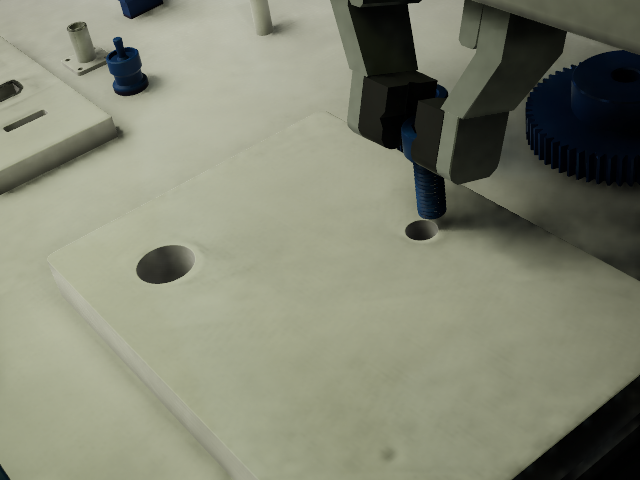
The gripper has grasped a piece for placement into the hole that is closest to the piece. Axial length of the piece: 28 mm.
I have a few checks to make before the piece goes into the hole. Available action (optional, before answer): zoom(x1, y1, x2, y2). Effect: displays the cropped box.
zoom(370, 140, 490, 260)
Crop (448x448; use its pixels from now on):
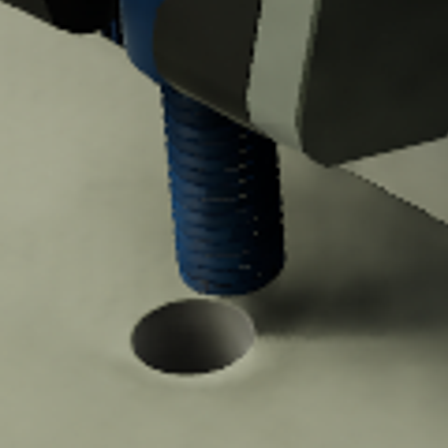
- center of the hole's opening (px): [192, 335]
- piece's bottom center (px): [231, 264]
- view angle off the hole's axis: 52°
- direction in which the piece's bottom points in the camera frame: [0.14, 0.77, 0.62]
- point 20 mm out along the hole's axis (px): [170, 115]
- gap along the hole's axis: 4.3 mm
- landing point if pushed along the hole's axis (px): [235, 309]
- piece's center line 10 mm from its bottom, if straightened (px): [221, 155]

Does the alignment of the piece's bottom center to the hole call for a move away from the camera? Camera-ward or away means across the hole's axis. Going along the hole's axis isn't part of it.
no

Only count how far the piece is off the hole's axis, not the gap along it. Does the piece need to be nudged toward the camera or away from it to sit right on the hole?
Toward it

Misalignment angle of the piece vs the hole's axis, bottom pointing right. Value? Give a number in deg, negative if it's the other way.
0
